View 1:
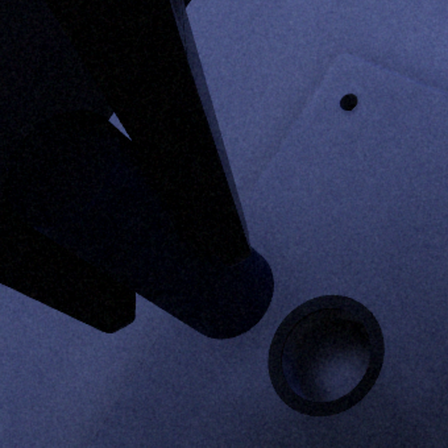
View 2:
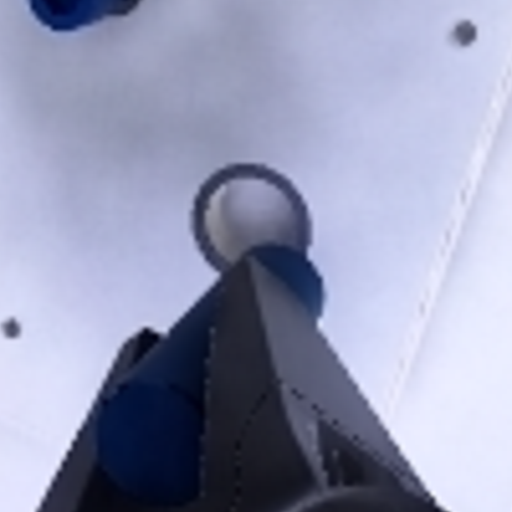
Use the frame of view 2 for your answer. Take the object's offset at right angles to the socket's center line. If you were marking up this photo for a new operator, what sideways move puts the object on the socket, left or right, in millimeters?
Left, 10.8 mm

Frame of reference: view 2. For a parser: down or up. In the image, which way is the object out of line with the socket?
down

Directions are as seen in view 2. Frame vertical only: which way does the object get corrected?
Toward the top

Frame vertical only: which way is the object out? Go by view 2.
Toward the bottom
